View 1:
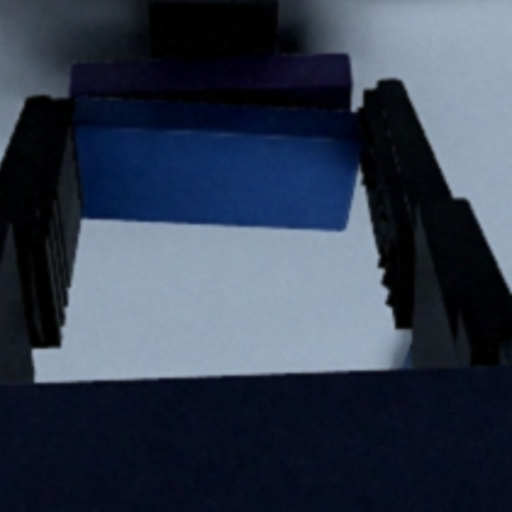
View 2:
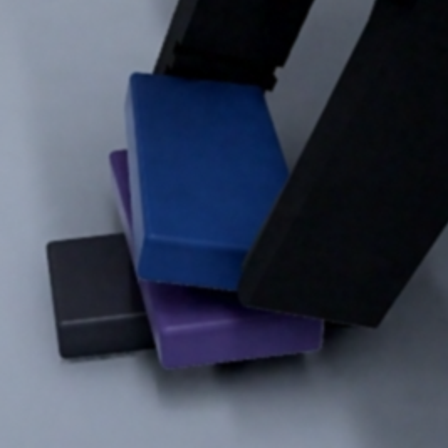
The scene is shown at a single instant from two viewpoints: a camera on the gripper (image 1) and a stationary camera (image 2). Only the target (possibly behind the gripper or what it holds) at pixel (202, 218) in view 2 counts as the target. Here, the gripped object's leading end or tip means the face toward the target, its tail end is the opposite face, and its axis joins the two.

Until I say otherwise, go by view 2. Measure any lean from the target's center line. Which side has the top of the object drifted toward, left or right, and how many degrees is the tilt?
Right, 13°

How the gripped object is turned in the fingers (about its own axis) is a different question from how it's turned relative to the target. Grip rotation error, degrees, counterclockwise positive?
-7°

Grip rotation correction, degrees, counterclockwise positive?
+7°

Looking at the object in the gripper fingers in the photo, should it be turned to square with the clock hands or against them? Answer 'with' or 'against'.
against

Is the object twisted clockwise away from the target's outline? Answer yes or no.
Yes

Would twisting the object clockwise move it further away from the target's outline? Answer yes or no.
Yes
